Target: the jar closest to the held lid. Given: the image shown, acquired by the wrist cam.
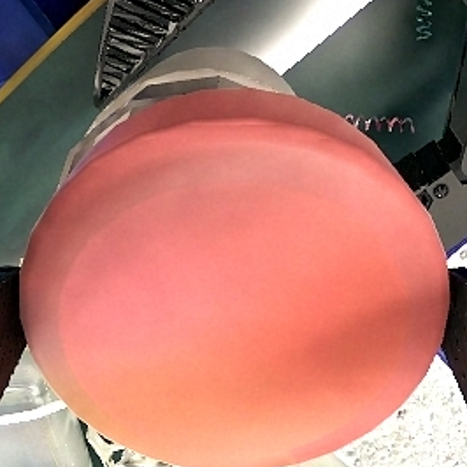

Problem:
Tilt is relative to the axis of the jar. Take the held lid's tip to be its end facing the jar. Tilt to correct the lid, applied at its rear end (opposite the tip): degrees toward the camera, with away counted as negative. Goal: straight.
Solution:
3°
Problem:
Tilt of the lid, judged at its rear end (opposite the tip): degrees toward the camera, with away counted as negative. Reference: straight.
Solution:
-3°
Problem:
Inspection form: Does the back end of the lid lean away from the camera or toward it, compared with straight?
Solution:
The back end leans 3° away from the camera.
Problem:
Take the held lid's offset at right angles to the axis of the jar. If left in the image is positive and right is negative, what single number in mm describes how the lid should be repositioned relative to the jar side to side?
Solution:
+8.9 mm
